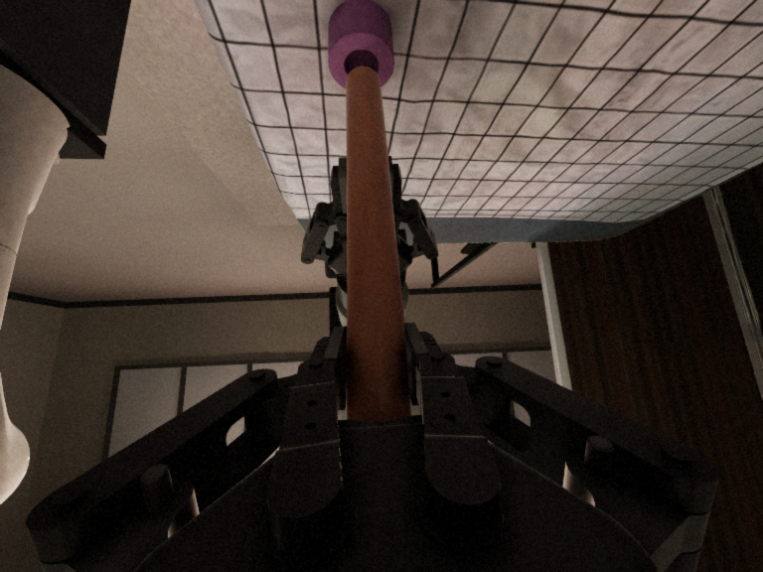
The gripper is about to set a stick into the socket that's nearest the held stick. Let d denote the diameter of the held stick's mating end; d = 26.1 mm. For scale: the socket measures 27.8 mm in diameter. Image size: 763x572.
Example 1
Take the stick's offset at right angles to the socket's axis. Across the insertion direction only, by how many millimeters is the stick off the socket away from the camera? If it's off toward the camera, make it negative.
-8.6 mm

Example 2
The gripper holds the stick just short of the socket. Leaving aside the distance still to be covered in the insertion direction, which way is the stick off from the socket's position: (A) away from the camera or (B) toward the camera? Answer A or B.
B

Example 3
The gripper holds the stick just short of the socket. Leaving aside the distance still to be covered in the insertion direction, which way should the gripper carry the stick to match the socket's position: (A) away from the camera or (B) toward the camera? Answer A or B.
A

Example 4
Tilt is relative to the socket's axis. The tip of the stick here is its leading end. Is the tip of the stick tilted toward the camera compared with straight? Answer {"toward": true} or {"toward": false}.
{"toward": false}

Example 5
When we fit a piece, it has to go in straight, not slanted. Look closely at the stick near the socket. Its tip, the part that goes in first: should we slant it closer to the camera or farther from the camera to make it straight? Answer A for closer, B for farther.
A

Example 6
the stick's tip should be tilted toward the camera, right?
yes
